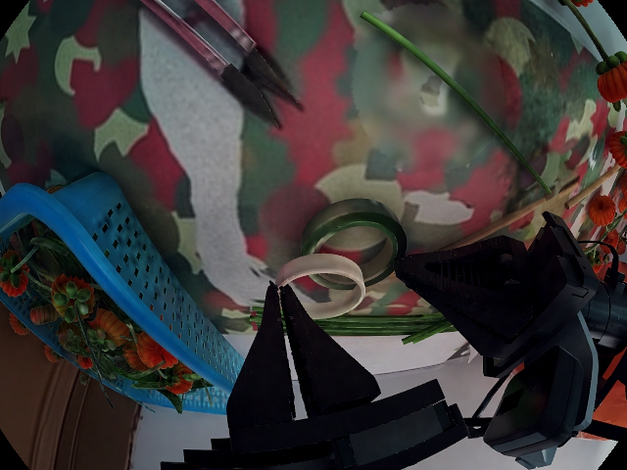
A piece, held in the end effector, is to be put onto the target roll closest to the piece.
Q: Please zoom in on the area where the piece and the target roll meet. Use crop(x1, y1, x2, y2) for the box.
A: crop(160, 140, 440, 420)
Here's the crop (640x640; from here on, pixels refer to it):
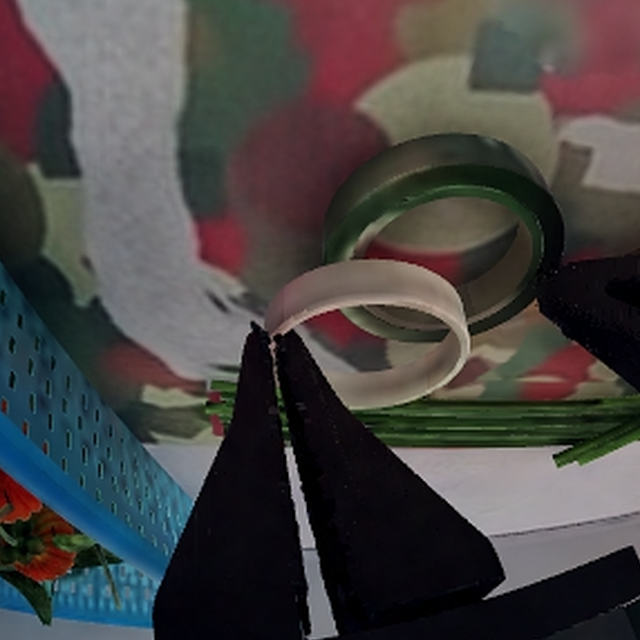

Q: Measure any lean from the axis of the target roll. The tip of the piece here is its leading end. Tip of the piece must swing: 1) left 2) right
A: 1

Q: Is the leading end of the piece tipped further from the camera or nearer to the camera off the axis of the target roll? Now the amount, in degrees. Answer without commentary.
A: nearer, 4°

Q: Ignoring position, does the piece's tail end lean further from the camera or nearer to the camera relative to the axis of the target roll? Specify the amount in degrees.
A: further, 4°

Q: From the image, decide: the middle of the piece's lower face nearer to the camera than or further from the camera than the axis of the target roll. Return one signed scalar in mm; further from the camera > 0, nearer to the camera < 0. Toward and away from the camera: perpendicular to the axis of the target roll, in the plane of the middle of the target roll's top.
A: 5.9

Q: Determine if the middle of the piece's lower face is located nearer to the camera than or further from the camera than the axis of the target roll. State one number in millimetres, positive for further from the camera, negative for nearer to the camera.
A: 5.9

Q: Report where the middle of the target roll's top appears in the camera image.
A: (448, 267)

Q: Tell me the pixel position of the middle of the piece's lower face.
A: (364, 326)

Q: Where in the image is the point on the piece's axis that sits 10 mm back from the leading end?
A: (366, 360)

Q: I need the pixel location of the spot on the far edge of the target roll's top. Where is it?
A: (456, 342)

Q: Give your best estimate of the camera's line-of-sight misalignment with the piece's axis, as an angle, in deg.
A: 54°

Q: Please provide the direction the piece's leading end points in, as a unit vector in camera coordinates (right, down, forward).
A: [-0.05, -0.69, 0.73]

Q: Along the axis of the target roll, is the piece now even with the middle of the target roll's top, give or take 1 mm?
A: no

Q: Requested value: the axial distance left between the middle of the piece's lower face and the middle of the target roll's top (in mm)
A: 9.0 mm

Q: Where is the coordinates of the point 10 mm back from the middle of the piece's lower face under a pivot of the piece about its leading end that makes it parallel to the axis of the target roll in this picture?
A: (367, 358)

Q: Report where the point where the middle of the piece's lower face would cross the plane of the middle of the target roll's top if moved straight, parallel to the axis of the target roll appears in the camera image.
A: (361, 299)
